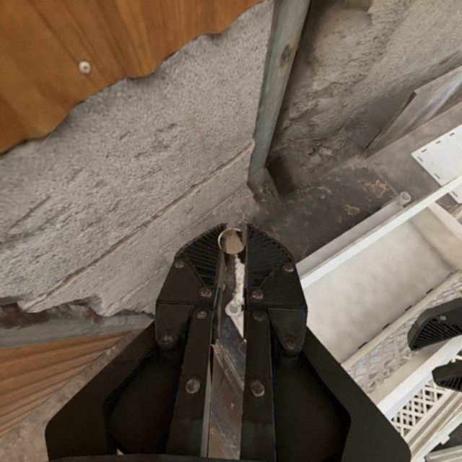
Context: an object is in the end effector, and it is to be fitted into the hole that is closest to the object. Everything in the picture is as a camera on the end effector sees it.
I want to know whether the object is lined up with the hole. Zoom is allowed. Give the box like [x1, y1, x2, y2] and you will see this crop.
[190, 250, 290, 350]
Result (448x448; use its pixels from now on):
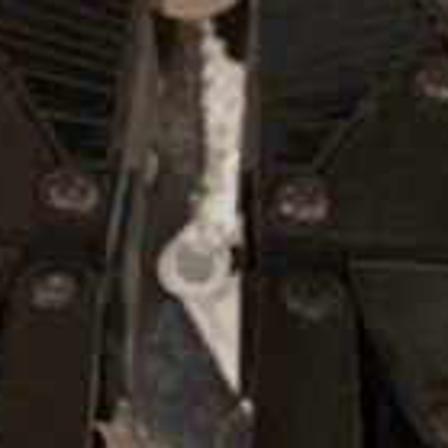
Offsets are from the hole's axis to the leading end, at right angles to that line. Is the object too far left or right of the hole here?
right
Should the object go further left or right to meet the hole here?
left
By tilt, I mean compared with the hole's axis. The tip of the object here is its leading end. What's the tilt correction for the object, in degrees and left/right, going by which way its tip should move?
6.7° left
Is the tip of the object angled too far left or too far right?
Too far right
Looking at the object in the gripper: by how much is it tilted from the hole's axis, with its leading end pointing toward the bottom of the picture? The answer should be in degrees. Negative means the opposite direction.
3.5
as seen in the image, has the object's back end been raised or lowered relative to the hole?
it's been raised.
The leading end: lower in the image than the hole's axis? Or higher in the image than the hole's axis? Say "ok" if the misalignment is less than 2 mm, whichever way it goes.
higher
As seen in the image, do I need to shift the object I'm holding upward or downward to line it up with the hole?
downward
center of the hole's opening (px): (199, 259)
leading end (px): (208, 229)
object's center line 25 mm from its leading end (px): (208, 217)
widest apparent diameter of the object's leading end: 50 px
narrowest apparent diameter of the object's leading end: 48 px
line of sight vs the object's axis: 7.9 degrees
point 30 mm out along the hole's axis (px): (209, 253)
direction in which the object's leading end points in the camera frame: [0.03, 0.41, 0.91]
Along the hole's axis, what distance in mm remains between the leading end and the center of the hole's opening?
Unclear from nearly end-on: probably 0 to 26 mm. A look from the side would settle it.
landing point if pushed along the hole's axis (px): (205, 232)
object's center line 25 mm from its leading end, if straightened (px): (217, 223)
